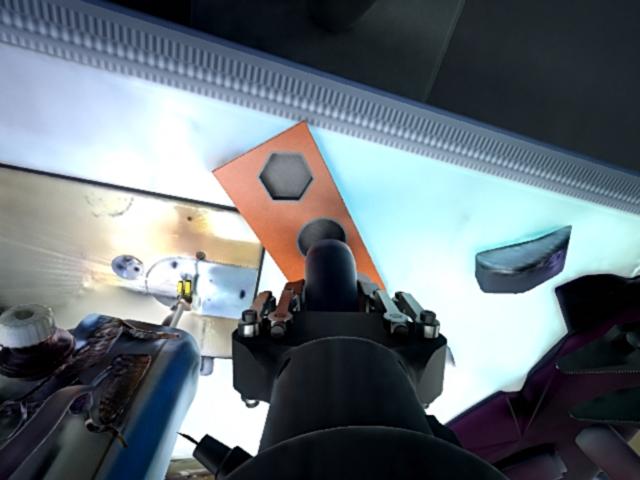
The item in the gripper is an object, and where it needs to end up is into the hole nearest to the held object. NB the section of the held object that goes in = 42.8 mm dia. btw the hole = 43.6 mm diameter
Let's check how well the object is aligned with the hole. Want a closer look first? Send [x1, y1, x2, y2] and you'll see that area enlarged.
[210, 150, 380, 320]
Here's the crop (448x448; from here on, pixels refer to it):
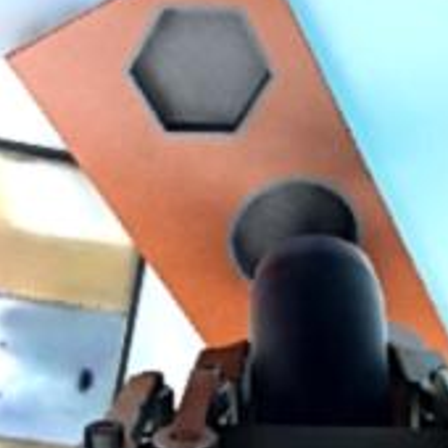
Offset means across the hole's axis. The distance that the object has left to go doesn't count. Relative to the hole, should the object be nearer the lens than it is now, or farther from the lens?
Nearer
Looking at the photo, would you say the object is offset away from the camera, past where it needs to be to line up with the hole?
Yes
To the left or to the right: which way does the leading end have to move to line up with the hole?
left
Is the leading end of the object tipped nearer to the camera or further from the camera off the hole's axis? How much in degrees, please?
9° nearer
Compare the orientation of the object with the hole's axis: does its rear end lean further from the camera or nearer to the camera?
further
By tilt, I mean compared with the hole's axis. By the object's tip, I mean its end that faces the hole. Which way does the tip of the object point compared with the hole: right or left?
Right
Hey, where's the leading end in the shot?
(314, 279)
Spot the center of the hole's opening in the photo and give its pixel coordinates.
(295, 240)
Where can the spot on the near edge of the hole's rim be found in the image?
(279, 184)
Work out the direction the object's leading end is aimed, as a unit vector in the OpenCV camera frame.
[0.00, -0.61, 0.79]
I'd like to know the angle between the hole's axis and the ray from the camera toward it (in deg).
28
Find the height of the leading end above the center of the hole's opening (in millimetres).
11.3
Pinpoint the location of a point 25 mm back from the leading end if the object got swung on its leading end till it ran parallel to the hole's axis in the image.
(326, 319)
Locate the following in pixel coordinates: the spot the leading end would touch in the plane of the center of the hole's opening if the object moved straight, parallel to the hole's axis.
(310, 263)
